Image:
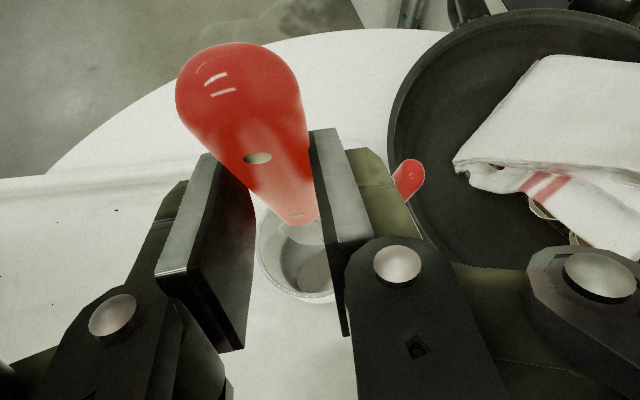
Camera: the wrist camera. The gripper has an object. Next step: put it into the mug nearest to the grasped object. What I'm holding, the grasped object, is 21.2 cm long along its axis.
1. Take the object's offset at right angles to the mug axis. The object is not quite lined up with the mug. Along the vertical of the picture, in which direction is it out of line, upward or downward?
Downward
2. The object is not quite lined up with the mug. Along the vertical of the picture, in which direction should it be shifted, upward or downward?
Upward
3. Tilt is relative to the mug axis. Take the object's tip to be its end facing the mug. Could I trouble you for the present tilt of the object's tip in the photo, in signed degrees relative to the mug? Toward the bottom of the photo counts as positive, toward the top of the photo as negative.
-6°
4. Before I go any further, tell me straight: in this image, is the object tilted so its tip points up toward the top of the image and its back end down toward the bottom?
Yes
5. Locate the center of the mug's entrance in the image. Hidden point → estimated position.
[310, 239]
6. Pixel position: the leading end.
[317, 244]
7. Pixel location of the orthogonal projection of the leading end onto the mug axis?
[310, 238]
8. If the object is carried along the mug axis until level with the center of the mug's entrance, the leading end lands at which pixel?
[317, 245]
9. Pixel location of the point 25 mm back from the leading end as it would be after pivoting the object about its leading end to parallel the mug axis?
[315, 236]
